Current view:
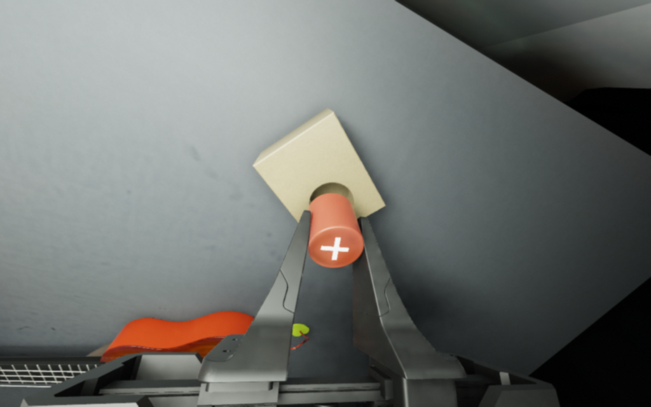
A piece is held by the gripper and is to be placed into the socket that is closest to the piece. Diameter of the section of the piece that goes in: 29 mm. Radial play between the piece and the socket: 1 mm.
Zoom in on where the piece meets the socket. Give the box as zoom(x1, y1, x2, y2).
zoom(260, 130, 390, 260)
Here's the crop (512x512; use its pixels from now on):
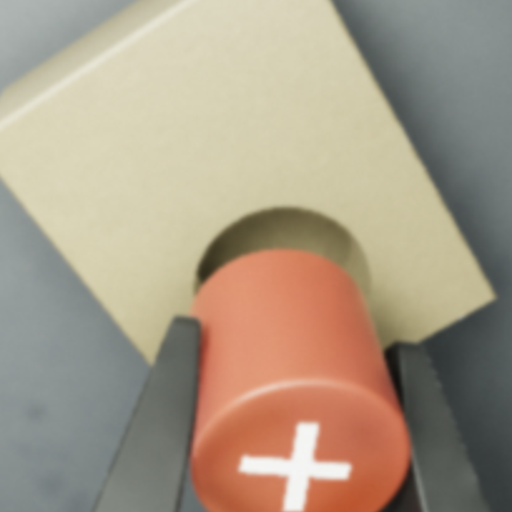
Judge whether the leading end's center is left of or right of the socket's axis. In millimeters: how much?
2.3 mm left
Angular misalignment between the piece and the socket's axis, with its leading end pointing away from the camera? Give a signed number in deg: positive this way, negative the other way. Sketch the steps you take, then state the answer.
If it were straight, the piece would be seen about 29° from end-on
It's seen about 35° from end-on
Its tail end leans 35 - 29 = 6° away from the camera, so its leading end points toward the camera
Final answer: -6
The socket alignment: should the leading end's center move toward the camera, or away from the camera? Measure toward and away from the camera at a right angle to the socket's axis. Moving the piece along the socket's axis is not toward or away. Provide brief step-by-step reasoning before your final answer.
Leading end at (277, 324), socket at (283, 289)
Gap along the axis ≈ 15.8 mm
Pushed straight in, it lands at (267, 282)
Its miss has a component of 11.3 px toward the camera
Scale that way ≈ 5.16 px/mm
Offset = 11.3 / 5.16 = 2.2 mm
Final answer: away
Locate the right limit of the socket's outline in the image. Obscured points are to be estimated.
(370, 267)
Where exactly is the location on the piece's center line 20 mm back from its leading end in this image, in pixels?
(295, 405)
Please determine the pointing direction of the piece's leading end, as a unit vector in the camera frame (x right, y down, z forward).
[-0.10, -0.54, 0.84]
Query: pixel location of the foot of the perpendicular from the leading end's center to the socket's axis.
(294, 332)
